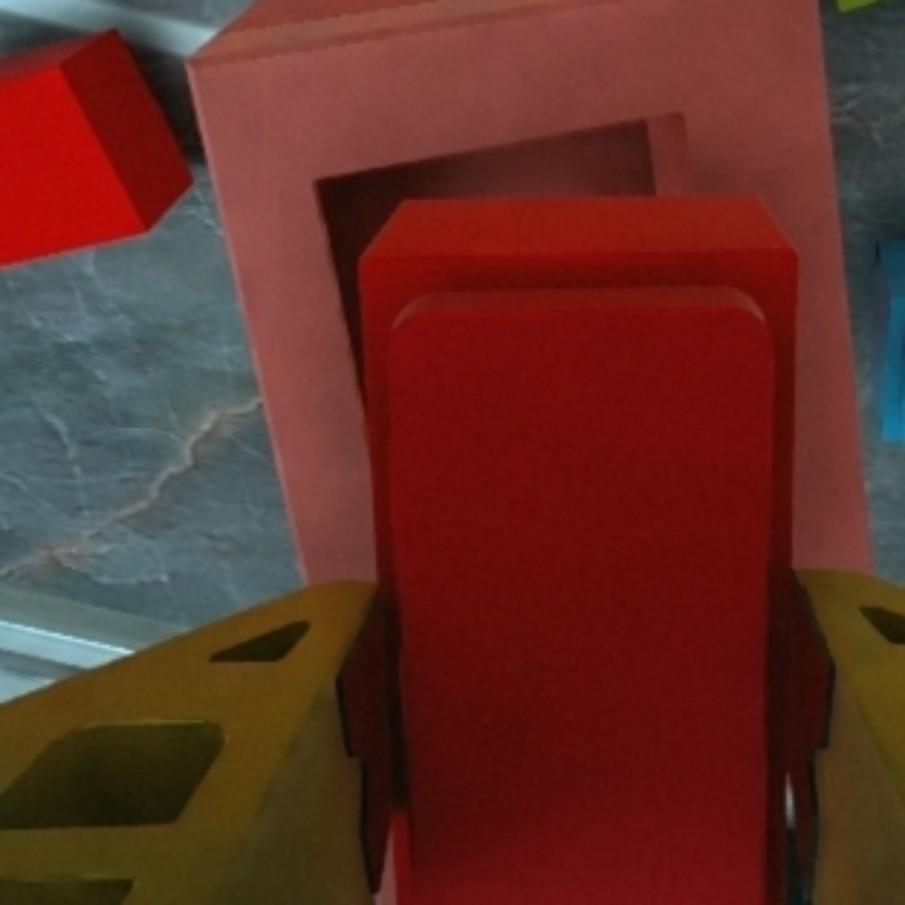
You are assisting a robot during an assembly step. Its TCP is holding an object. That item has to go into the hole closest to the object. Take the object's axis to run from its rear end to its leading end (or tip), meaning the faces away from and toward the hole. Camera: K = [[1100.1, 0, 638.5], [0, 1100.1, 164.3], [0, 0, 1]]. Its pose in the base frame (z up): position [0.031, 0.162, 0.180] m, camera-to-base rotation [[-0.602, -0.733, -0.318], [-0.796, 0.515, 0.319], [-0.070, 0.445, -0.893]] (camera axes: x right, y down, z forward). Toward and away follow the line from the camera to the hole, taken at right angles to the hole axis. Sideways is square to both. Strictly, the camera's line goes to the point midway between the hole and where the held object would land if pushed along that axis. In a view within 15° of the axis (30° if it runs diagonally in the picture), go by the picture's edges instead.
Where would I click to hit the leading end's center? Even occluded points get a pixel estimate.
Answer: (587, 527)
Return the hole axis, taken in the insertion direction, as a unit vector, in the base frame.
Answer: [0.00, 0.44, -0.90]
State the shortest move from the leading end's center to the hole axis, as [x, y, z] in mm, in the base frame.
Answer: [0.3, -0.2, -0.1]
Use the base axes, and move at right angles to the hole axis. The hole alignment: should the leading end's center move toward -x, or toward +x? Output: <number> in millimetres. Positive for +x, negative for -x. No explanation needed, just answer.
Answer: 0.3
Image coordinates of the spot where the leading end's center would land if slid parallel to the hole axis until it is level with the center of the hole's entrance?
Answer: (558, 468)
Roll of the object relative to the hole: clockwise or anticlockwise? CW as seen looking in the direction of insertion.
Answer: clockwise
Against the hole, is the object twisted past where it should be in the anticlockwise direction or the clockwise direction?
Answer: clockwise
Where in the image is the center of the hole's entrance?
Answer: (558, 464)
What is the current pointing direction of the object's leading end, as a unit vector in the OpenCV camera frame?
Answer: [-0.04, -0.19, 0.98]
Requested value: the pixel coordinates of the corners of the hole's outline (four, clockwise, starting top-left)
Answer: (310, 179), (683, 110), (758, 694), (439, 801)
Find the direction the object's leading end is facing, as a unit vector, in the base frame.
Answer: [-0.15, 0.25, -0.96]
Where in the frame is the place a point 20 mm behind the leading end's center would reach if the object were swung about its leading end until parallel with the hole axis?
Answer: (650, 655)
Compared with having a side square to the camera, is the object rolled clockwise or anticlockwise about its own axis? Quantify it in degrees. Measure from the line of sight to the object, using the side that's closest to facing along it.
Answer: anticlockwise, 1 deg
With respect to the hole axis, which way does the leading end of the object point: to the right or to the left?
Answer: right
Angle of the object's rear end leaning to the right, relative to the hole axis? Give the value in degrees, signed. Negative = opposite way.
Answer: -13
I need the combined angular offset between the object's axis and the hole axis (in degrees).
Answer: 14 deg
